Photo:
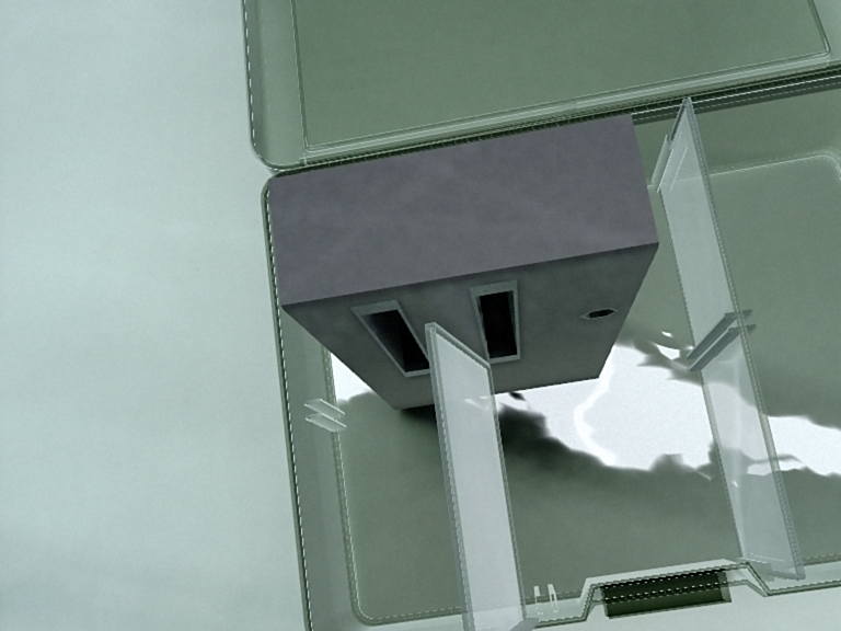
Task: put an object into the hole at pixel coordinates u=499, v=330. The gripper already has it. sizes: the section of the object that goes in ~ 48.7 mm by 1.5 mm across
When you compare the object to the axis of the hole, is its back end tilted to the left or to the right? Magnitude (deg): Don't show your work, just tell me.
1° left
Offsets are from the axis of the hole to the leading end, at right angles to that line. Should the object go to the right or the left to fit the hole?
It should go to the right.
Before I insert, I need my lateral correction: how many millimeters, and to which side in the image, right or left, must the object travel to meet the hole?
7.6 mm, right
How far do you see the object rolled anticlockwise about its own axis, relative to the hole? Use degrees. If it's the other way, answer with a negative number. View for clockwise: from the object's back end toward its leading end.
9
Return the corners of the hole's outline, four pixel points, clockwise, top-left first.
[475, 296], [513, 290], [517, 354], [489, 358]
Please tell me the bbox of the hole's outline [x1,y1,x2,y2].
[475, 290, 517, 358]
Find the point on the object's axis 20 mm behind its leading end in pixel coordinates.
[476, 452]
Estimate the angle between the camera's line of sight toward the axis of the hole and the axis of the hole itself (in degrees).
77
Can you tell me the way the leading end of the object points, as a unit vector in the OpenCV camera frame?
[-0.12, -0.96, 0.24]
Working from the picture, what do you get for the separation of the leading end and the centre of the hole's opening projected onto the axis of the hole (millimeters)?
2.0
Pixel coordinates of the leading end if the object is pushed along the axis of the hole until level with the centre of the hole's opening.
[460, 335]
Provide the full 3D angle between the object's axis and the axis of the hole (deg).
1
